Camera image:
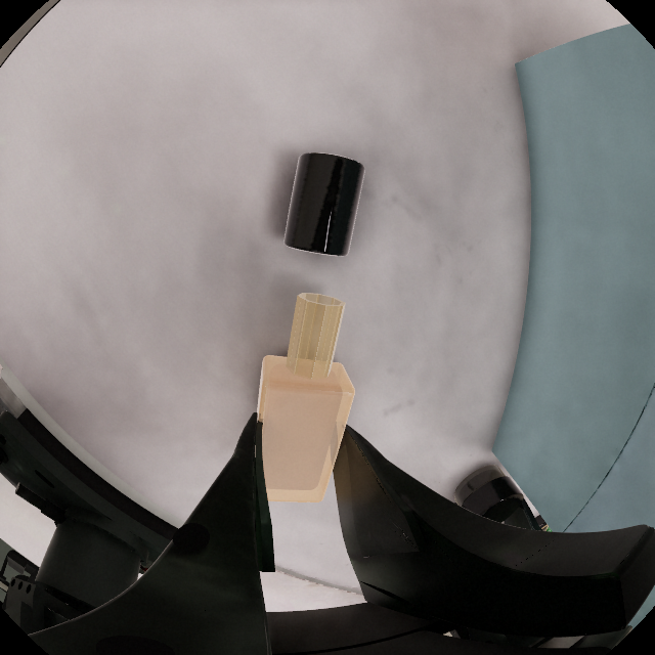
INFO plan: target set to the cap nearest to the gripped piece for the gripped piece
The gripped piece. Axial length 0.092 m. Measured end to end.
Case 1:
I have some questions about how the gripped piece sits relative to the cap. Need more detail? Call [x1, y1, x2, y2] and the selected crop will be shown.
[200, 210, 430, 440]
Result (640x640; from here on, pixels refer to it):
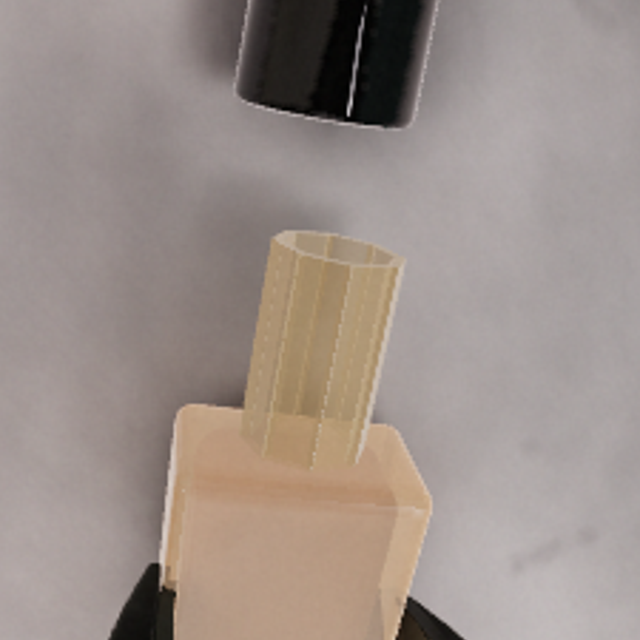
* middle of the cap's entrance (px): (323, 111)
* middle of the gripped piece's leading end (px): (340, 248)
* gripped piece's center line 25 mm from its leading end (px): (304, 432)
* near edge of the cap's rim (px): (319, 119)
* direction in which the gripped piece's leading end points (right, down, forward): [0.19, -0.93, -0.30]
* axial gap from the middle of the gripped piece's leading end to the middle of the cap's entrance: 15.9 mm
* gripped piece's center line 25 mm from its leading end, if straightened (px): (306, 429)
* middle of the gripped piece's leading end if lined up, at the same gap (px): (300, 240)
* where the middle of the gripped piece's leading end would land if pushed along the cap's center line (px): (364, 119)

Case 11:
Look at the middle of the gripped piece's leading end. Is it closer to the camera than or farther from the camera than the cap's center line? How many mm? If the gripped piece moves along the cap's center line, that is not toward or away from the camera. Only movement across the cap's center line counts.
Unclear from this view: probably between 11.0 mm closer and 3.0 mm farther. I'd look again from closer, or from another side.

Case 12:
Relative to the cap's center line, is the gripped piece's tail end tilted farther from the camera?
no

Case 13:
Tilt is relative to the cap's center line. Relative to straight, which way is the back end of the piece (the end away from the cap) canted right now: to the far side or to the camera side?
Camera side
